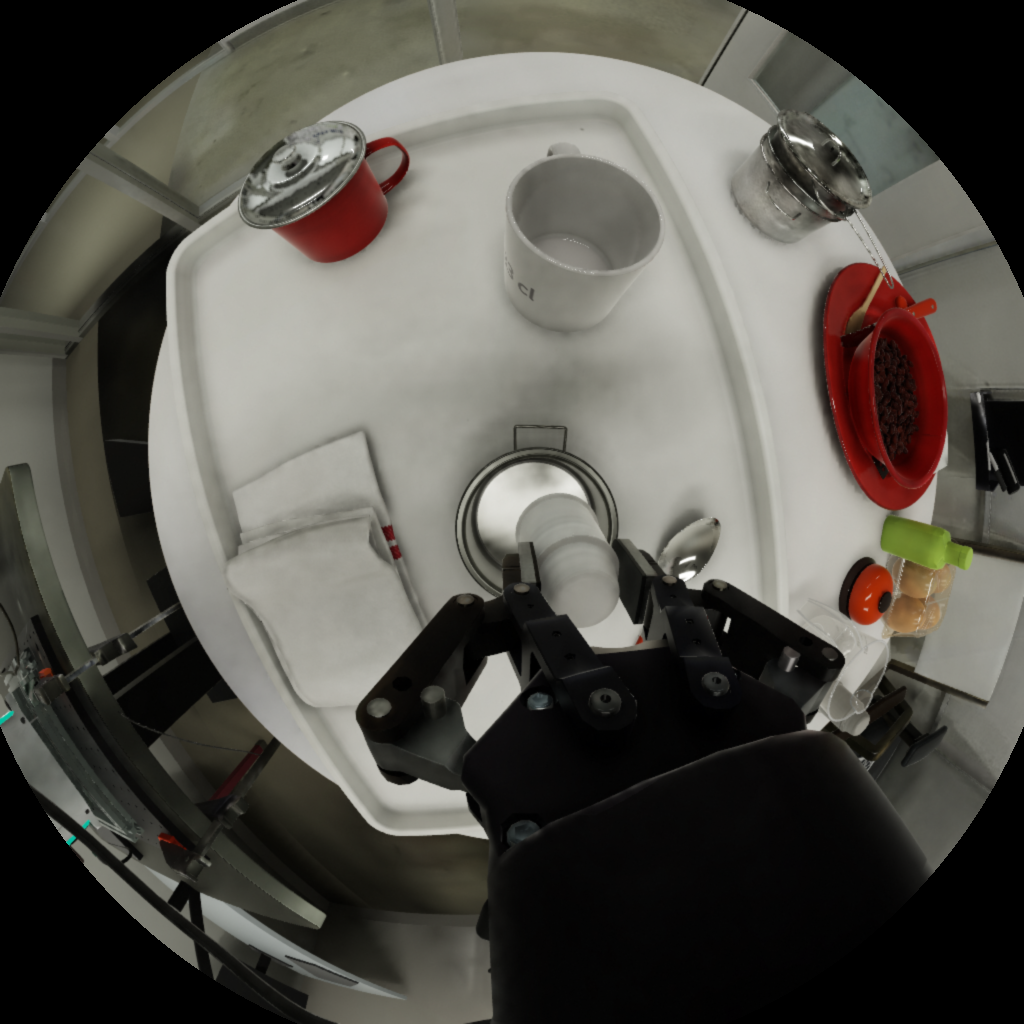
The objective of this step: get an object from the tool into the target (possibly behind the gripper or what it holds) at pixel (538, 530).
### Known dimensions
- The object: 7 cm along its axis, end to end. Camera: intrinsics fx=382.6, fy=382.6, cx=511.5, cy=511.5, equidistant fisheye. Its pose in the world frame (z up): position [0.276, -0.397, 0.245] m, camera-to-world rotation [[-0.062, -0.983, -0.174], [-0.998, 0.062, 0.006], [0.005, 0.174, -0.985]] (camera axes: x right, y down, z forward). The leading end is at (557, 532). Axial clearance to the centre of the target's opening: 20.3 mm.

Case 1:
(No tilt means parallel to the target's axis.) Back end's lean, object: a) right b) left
a

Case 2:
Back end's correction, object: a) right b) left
b

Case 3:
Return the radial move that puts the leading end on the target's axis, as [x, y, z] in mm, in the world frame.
[-3.0, 8.8, 0.0]

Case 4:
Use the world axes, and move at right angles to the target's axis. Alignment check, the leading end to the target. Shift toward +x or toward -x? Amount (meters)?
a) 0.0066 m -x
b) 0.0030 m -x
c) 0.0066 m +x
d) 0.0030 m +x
b

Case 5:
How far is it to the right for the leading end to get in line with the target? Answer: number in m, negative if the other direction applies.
-0.0086

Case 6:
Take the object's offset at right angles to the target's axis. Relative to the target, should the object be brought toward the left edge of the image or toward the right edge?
It should be brought toward the left edge.

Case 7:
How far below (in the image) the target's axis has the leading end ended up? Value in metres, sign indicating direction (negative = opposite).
-0.0035

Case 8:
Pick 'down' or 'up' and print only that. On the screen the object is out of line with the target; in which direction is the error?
up

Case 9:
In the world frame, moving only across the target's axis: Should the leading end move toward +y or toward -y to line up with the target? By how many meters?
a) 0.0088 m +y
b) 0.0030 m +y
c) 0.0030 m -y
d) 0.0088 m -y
a

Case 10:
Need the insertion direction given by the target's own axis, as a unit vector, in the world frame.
[0.00, 0.00, -1.00]

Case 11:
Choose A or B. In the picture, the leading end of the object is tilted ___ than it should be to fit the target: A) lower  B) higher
B
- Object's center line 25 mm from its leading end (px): (565, 552)
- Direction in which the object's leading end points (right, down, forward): [-0.06, -0.34, 0.94]
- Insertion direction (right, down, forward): [-0.01, -0.17, 0.98]
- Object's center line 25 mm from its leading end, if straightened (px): (563, 544)
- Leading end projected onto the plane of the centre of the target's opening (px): (553, 525)
